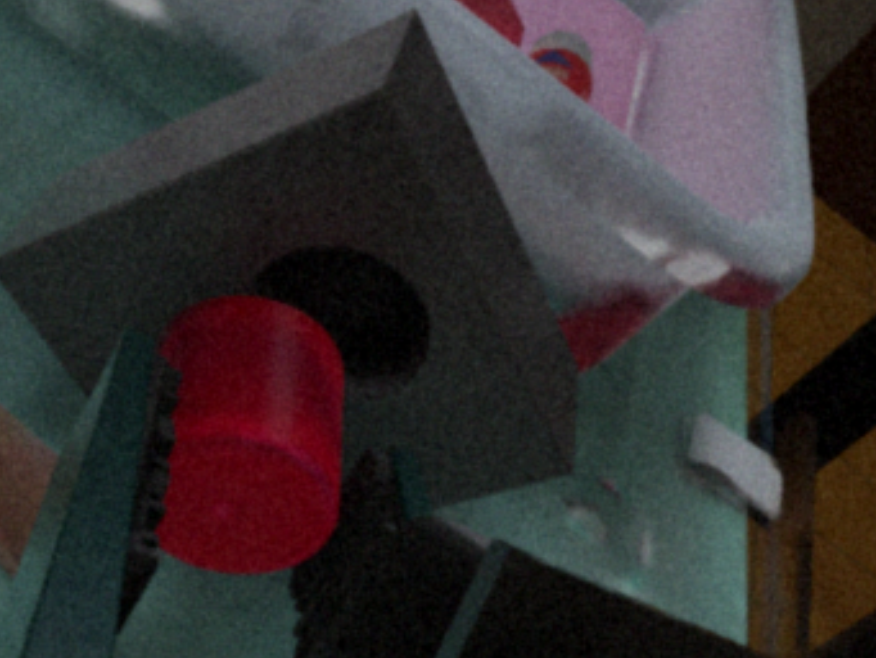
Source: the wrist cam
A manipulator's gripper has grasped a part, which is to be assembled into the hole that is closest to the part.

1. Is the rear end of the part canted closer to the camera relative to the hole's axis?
No
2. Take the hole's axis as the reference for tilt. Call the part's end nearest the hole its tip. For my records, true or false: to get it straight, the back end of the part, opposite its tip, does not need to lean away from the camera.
True
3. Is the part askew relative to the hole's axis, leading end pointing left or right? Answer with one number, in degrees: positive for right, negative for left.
-9
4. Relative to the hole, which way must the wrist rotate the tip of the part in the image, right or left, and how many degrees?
Right, 9 degrees
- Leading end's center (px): (249, 368)
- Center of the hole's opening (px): (335, 328)
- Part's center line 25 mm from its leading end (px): (229, 491)
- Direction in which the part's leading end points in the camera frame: [0.05, -0.73, 0.68]
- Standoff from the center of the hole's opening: 15.7 mm
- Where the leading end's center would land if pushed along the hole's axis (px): (273, 313)
